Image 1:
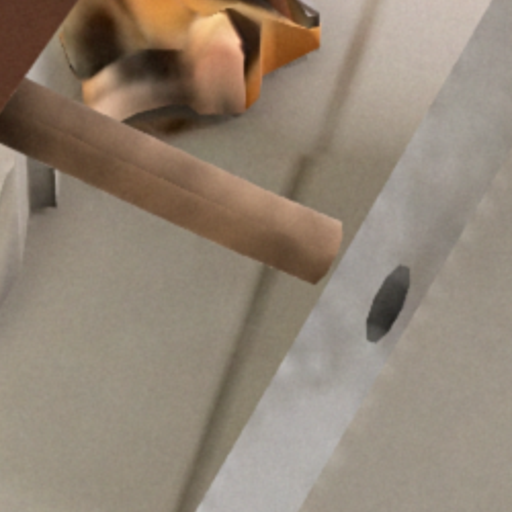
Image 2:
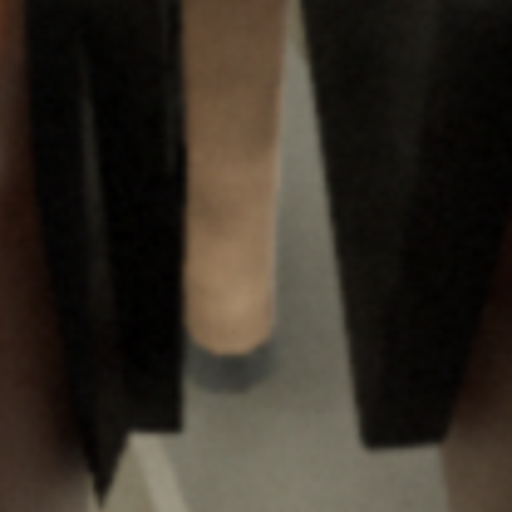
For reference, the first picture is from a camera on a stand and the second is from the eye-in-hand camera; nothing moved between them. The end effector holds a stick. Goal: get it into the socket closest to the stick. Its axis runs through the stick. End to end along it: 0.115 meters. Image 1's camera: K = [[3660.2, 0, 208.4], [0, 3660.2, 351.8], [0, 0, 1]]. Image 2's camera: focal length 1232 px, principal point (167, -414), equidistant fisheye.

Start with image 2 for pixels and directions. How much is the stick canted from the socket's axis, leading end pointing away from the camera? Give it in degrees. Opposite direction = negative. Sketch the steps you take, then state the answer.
If it were straight, the stick would be seen about 34° from end-on
It's seen about 35° from end-on
Its rear end leans 35 - 34 = 1° farther from the camera, so its leading end points closer to the camera
=> -1
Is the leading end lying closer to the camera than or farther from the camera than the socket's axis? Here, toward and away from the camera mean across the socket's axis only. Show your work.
Image 2: leading end at (229, 318), socket at (229, 350)
Image 1: leading end at (326, 253), socket at (387, 303)
Let g be the gap along the axis, d the offset away from image 2's camera, and s the offset to the right in image 2
s ≈ 0.1 mm
In image 2 it looks 2.7 mm out along the axis: 0.53 g + 0.85 d = 2.7
In image 1 it looks 8.1 mm out along the axis: 0.94 g + 0.2 d + 0.28 s = 8.1
Solving: g = 9.1 mm, d = -2.5 mm
=> closer
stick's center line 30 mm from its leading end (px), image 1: (71, 140)
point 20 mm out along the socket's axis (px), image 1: (224, 229)
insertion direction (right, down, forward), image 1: [0.87, 0.38, 0.30]
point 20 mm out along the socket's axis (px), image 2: (226, 212)
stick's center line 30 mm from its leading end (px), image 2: (230, 51)
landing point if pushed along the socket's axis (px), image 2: (230, 374)
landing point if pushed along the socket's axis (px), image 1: (400, 286)
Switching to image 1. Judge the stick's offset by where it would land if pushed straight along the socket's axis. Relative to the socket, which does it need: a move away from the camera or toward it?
away
